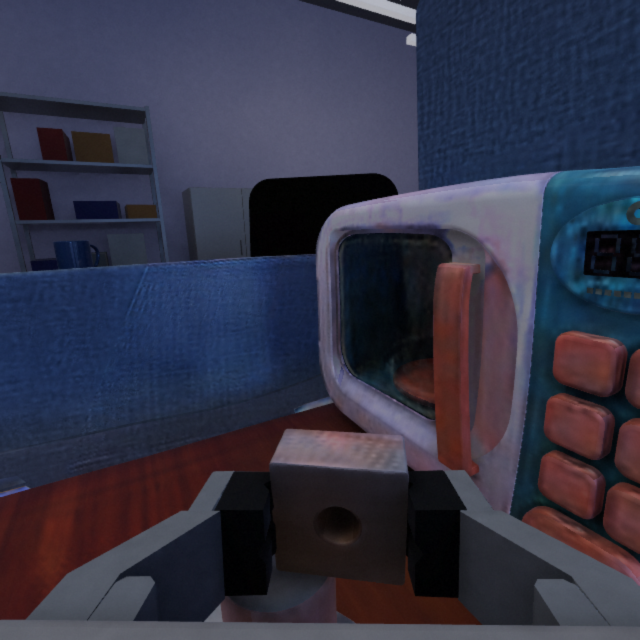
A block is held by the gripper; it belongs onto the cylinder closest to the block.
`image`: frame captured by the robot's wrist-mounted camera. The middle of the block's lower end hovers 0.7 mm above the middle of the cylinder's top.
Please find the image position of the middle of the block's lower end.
(341, 552)

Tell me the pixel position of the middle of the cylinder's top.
(276, 553)

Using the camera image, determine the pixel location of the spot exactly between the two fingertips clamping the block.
(338, 495)

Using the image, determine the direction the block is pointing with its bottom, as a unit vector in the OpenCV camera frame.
[0.03, 0.97, 0.24]

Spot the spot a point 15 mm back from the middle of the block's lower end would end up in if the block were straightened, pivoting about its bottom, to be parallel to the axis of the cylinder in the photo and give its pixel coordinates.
(340, 500)

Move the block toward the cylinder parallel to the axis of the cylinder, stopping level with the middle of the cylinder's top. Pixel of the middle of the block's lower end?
(341, 554)

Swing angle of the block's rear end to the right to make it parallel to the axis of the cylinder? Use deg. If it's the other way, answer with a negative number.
0

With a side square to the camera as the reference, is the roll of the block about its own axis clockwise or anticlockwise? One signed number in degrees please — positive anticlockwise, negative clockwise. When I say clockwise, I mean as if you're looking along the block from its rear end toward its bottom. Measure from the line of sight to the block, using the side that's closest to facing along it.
-6

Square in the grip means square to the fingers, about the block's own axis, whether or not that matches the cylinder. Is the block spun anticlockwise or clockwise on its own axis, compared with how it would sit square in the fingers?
Clockwise

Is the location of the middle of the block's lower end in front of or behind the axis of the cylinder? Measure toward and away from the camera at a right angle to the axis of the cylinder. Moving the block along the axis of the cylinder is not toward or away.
In front

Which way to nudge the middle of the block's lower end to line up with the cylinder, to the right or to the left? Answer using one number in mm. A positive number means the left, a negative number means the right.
+16

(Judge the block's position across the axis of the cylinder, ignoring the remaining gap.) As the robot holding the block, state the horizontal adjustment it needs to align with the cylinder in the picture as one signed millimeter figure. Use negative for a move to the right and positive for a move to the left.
+16 mm

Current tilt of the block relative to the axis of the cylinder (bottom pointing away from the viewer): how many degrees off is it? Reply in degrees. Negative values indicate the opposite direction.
0

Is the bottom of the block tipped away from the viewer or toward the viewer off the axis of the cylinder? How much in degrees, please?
0°

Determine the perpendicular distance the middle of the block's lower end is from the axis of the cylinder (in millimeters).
16
